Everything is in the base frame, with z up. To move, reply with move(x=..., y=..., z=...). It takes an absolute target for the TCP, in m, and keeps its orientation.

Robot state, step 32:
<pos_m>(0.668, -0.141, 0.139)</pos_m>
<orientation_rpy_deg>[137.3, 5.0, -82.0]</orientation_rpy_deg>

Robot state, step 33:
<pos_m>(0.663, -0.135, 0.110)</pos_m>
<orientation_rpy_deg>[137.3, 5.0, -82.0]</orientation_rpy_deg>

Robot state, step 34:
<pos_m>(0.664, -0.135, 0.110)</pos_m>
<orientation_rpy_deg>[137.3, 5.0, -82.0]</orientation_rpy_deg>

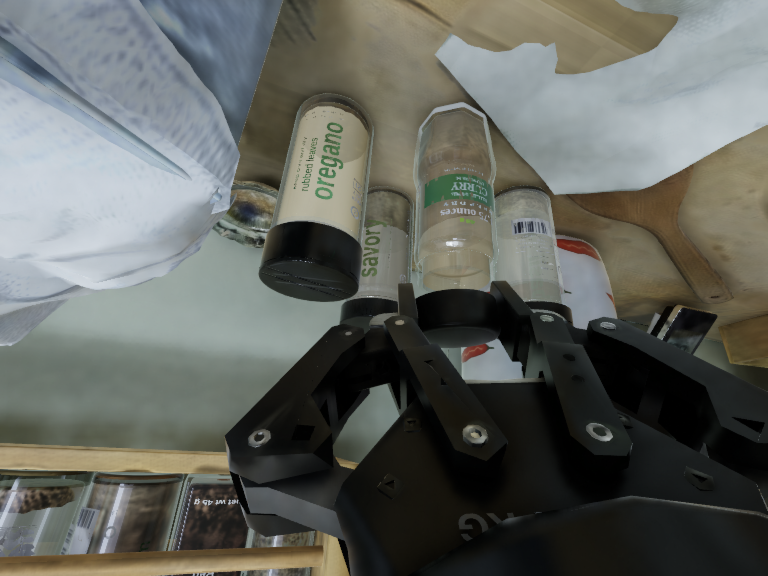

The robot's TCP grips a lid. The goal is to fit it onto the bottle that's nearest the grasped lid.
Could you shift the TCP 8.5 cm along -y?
move(x=0.664, y=-0.220, z=0.110)

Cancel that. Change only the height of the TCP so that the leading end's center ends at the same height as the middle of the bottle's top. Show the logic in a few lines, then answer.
Now at (0.664, -0.135, 0.110)
Move by (0.000, 0.000, -0.010)
x: 0.664 + 0.000 = 0.664
y: -0.135 + 0.000 = -0.135
z: 0.110 - 0.010 = 0.100
Answer: move(x=0.664, y=-0.135, z=0.100)

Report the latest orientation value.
[137.3, 5.0, -82.0]
